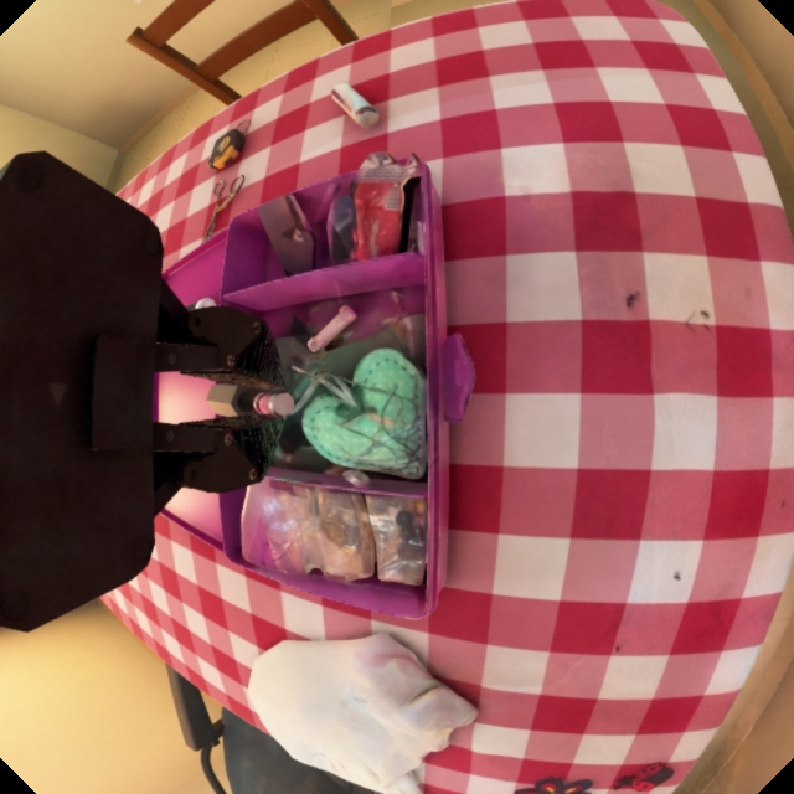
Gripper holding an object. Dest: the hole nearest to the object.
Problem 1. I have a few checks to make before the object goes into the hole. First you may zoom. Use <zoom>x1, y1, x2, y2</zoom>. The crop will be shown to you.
<zoom>190, 350, 320, 480</zoom>
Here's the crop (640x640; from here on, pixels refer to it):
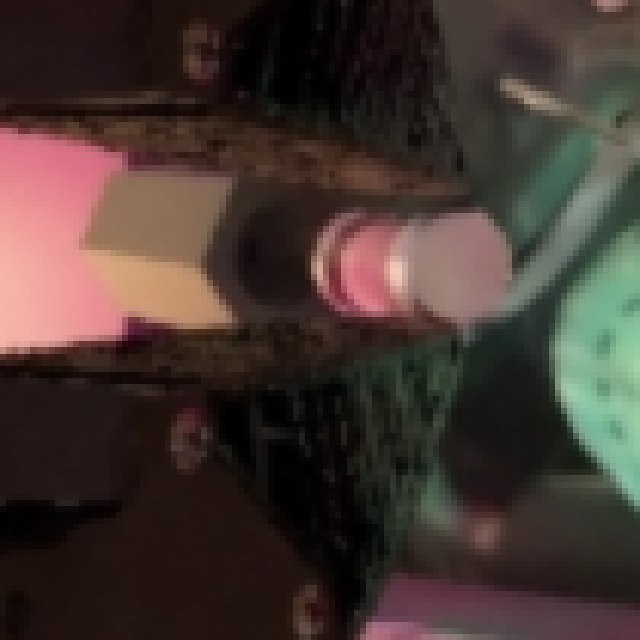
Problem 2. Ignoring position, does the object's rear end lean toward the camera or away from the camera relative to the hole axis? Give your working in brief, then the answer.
If it were straight, the object would be seen about 31° from end-on
It's seen about 16° from end-on
Its rear end leans 31 - 16 = 15° toward the camera, so its leading end points away from the camera
=> toward
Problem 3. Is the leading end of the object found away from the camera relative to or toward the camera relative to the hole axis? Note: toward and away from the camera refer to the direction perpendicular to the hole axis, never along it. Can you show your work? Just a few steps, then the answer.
Leading end at (360, 262), hole at (281, 255)
Gap along the axis ≈ 17.1 mm
Pushed straight in, it lands at (293, 253)
Its miss has a component of 11.7 px away from the camera
Scale that way ≈ 6.65 px/mm
Offset = 11.7 / 6.65 = 1.8 mm
=> away
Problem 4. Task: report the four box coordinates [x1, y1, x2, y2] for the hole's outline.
[234, 200, 327, 309]
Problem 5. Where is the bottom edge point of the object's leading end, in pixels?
(353, 314)
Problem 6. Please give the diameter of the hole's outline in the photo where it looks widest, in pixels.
109 px
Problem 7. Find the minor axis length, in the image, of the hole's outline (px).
93 px
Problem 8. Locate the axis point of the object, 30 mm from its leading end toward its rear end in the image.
(434, 278)
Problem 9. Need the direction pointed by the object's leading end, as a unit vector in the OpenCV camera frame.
[-0.59, -0.04, 0.81]
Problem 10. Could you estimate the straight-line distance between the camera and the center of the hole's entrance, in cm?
23.9 cm
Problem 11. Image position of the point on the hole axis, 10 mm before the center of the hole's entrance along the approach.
(319, 260)
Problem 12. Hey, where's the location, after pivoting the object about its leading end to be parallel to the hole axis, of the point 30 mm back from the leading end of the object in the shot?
(500, 281)
